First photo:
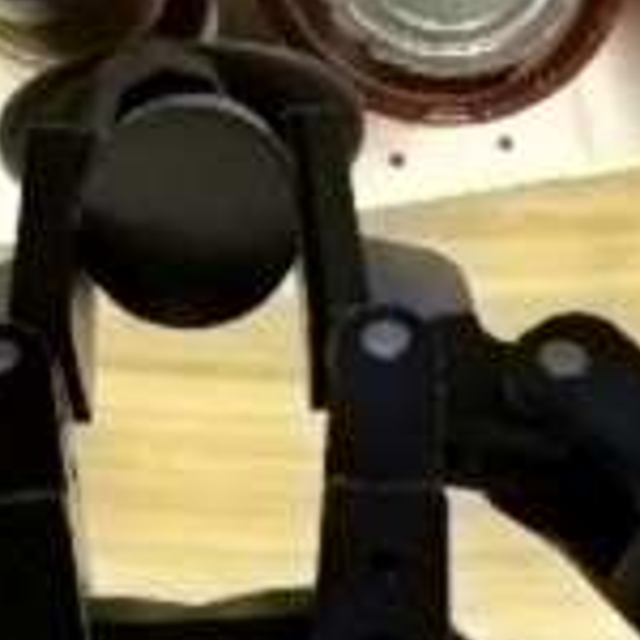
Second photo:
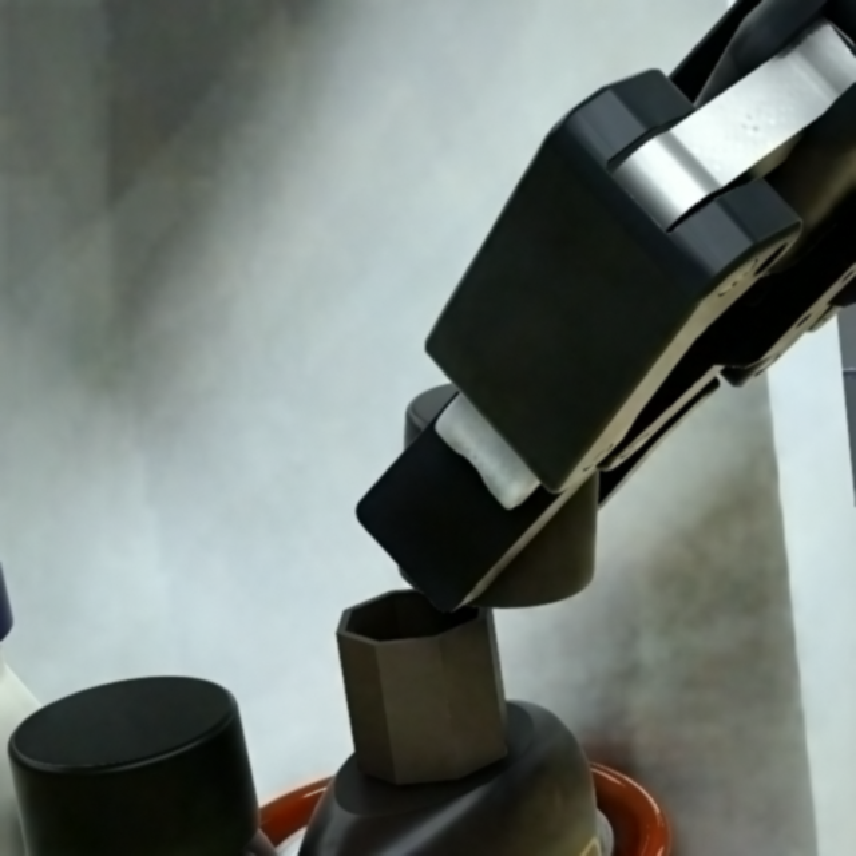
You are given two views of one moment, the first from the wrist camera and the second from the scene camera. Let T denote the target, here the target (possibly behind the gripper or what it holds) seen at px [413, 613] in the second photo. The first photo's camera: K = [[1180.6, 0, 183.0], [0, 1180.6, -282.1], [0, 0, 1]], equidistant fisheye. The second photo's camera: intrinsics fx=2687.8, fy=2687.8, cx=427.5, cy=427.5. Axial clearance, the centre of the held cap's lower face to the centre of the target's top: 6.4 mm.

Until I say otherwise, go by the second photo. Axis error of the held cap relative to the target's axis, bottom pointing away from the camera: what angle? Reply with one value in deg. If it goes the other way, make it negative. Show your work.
Bottom at (495, 570)
10 mm back along its center line: (497, 509)
If it were straight, that would be at (486, 509)
The difference has a component of 1.2 px closer to the camera
At about 2.07 px/mm, that's 1.2 / 2.07 = 0.6 mm
Its tail end leans asin(0.6 / 10) = 3° that way, so its bottom points farther from the camera
Answer: 3

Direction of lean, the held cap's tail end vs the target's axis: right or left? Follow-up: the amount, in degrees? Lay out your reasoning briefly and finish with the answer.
Bottom at (495, 570)
10 mm back along its center line: (497, 509)
If it were straight, that would be at (486, 509)
The difference has a component of 10.5 px right
At about 6.57 px/mm, that's 10.5 / 6.57 = 1.6 mm
Its tail end leans asin(1.6 / 10) = 9° that way, so its bottom points left
Answer: right, 9°

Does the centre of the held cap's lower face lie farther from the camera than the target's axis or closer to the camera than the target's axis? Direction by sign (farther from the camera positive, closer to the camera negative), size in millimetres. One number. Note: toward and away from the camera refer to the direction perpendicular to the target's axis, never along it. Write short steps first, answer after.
Bottom at (495, 570), target at (413, 613)
Gap along the axis ≈ 6.4 mm
Pushed straight on, it lands at (501, 609)
Its miss has a component of 8.8 px closer to the camera
Scale that way ≈ 2.25 px/mm
Offset = 8.8 / 2.25 = 3.9 mm
Answer: -3.9

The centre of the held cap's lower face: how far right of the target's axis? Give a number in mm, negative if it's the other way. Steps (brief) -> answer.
Bottom at (495, 570), target at (413, 613)
Gap along the axis ≈ 6.4 mm
Pushed straight on, it lands at (501, 609)
Its miss has a component of 87.4 px right
Scale that way ≈ 6.46 px/mm
Offset = 87.4 / 6.46 = 13.5 mm
Answer: 13.5

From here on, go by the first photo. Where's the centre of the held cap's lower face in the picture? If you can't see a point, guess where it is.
(191, 193)

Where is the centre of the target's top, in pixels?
(161, 112)

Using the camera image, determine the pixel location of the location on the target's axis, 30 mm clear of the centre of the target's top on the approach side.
(142, 85)

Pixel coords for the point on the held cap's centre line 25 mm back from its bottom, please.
(188, 214)

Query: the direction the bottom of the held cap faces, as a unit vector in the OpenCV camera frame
[0.02, 0.29, 0.96]

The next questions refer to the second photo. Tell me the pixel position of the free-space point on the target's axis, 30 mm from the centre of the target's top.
(385, 430)

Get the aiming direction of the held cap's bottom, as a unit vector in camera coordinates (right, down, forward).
[-0.02, 0.94, 0.33]

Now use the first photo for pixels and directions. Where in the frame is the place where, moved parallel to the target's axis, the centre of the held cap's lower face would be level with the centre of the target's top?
(193, 196)
